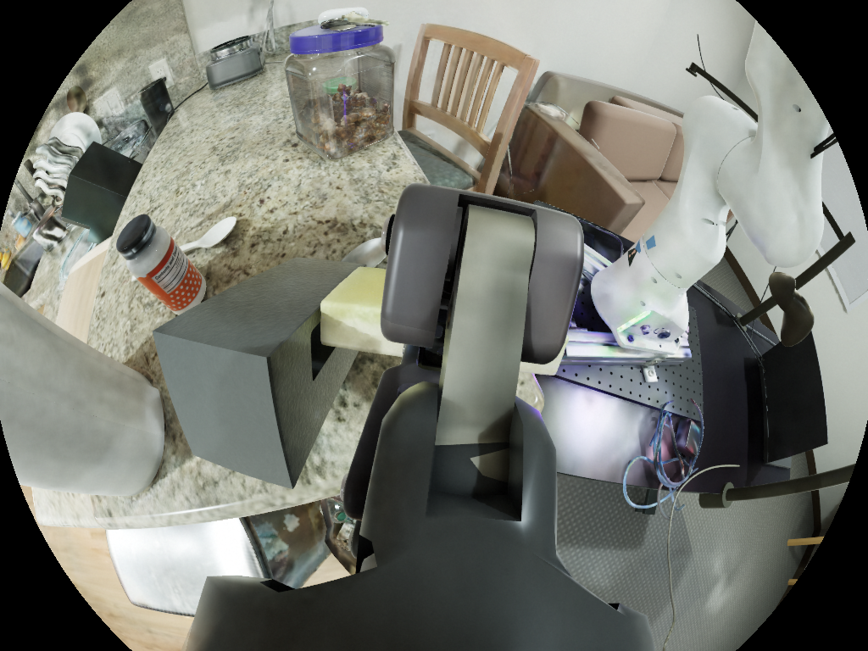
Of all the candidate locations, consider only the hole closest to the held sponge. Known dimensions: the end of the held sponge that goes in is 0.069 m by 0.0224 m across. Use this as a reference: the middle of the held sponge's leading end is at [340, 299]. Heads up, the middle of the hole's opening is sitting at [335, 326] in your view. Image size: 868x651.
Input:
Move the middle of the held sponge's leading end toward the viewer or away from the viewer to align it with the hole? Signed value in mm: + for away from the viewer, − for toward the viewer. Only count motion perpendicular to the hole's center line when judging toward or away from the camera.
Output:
-0.8

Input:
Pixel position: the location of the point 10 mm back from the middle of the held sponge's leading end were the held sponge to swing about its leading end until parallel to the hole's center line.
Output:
[357, 301]

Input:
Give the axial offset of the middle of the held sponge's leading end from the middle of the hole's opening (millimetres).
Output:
0.2

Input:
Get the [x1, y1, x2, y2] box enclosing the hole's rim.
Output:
[310, 286, 353, 382]

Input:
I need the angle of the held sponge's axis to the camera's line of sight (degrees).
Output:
74

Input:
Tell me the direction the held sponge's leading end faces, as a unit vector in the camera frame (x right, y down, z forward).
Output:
[-0.99, -0.14, -0.04]

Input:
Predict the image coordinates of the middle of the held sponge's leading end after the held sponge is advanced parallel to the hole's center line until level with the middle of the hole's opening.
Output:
[339, 298]

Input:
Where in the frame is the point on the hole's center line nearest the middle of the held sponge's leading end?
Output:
[335, 326]

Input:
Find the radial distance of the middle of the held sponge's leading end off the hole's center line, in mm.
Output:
15.4
